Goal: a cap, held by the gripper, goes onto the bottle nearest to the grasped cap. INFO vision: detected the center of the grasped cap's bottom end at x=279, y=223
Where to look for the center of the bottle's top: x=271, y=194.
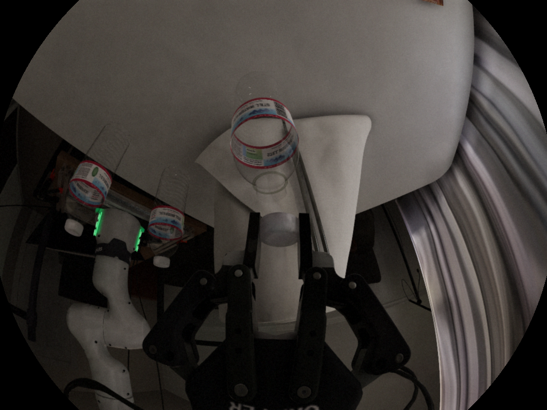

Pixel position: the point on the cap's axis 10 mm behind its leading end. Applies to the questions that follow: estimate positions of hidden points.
x=279, y=236
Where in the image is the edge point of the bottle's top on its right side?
x=286, y=192
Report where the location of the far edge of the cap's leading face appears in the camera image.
x=280, y=233
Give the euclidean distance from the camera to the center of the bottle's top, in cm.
14.5 cm
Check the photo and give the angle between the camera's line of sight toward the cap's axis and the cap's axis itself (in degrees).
58.2 degrees
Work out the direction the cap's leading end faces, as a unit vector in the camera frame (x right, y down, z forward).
[0.03, -0.80, 0.61]
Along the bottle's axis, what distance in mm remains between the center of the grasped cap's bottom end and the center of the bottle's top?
24.5 mm
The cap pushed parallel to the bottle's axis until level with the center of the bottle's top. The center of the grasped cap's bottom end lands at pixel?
x=275, y=194
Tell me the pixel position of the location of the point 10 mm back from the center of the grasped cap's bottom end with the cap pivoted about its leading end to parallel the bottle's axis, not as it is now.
x=281, y=237
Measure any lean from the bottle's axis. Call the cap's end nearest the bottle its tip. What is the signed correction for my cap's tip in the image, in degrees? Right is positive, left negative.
-7.9°
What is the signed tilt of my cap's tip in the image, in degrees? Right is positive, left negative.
7.9°
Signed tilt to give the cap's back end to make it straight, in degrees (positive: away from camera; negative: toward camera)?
+5.6°
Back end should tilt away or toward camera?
away
